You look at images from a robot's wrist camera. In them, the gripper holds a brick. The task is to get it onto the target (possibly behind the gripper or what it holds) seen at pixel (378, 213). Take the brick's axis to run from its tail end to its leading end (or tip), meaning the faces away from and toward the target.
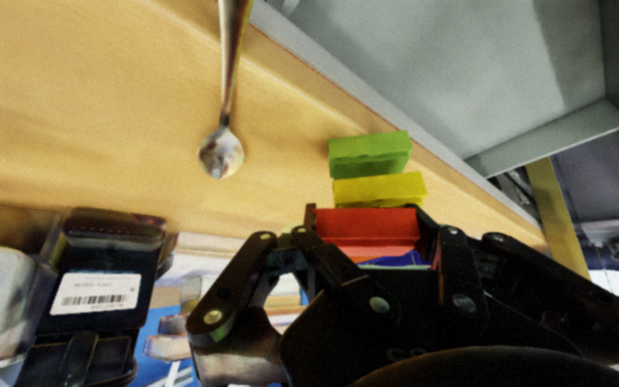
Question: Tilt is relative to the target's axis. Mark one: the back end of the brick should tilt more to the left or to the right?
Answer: right
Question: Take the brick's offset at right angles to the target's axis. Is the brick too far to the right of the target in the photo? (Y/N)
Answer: N
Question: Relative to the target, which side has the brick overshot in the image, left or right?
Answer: Left
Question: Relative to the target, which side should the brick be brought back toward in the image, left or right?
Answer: Right
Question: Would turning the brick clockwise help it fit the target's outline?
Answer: No.
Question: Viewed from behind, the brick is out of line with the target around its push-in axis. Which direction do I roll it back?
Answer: Counterclockwise
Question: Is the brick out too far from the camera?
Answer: No
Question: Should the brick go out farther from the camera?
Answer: Yes
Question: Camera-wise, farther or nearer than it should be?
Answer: Nearer
